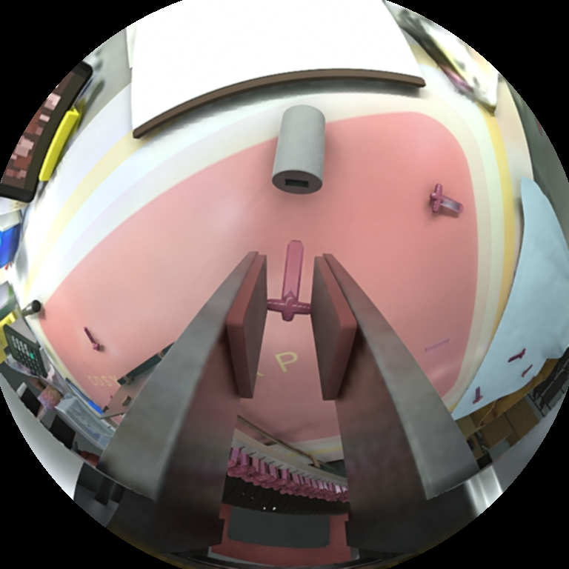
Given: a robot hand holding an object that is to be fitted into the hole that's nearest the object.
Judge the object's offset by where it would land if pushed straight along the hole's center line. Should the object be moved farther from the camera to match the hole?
No
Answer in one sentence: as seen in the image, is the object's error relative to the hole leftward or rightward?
Its error is rightward.
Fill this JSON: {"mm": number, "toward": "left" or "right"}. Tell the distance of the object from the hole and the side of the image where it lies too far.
{"mm": 2.1, "toward": "right"}
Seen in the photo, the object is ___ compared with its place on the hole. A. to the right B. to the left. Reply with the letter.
A
